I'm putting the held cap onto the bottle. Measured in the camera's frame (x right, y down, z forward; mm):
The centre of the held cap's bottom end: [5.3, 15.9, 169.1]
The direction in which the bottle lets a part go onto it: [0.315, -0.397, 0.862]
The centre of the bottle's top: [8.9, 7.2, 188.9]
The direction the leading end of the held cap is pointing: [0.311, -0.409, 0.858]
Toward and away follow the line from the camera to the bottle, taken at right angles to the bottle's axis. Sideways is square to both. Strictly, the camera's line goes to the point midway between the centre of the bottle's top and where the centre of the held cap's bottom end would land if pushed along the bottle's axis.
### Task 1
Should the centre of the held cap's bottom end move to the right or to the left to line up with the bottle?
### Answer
Left
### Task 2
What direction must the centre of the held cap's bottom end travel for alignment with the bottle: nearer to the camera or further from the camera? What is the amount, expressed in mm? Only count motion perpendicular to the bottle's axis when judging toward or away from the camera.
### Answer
1.9 mm further
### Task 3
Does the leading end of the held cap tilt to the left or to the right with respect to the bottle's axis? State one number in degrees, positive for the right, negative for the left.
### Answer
-1
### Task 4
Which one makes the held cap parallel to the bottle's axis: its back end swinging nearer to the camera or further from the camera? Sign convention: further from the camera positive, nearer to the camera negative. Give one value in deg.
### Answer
-1
